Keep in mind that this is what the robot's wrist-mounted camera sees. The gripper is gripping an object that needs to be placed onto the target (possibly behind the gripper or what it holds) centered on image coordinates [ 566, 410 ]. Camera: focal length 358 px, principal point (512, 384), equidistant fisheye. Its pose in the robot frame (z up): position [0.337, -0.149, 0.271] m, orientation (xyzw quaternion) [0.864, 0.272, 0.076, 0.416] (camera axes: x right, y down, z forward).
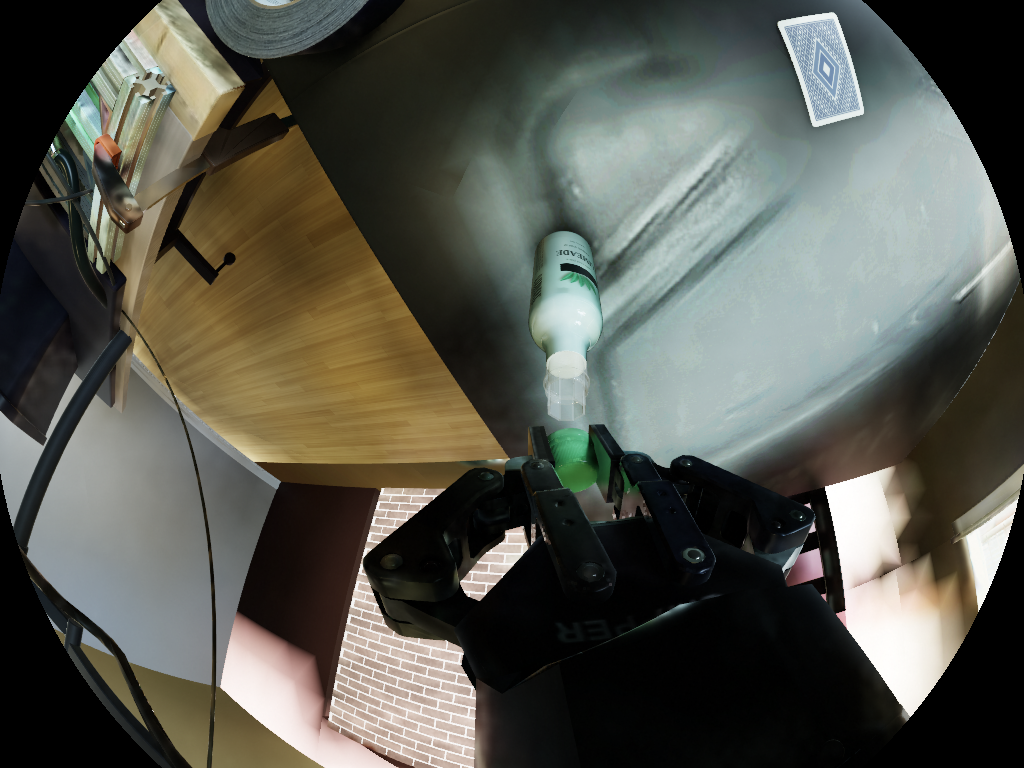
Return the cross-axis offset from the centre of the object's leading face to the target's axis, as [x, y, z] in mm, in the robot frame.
[0.1, -0.4, 0.0]
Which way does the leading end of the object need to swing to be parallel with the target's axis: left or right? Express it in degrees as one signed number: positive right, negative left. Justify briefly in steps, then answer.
Leading end at (566, 445)
10 mm back along its center line: (570, 462)
If it were straight, that would be at (566, 464)
The difference has a component of 3.8 px right
At about 2.17 px/mm, that's 3.8 / 2.17 = 1.8 mm
Its back end leans asin(1.8 / 10) = 10° that way, so its leading end points left
=> 10
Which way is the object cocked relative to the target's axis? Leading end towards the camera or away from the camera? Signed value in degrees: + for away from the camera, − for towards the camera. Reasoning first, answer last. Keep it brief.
Leading end at (566, 445)
10 mm back along its center line: (570, 462)
If it were straight, that would be at (566, 464)
The difference has a component of 1.8 px towards the camera
At about 1.01 px/mm, that's 1.8 / 1.01 = 1.8 mm
Its back end leans asin(1.8 / 10) = 10° that way, so its leading end points away from the camera
=> 10
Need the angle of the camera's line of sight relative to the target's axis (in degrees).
54°
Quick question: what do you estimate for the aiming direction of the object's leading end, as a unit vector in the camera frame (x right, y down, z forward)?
[-0.06, -0.62, 0.78]
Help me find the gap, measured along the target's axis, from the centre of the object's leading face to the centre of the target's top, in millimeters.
21.5 mm
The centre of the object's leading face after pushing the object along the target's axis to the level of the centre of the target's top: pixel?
(566, 409)
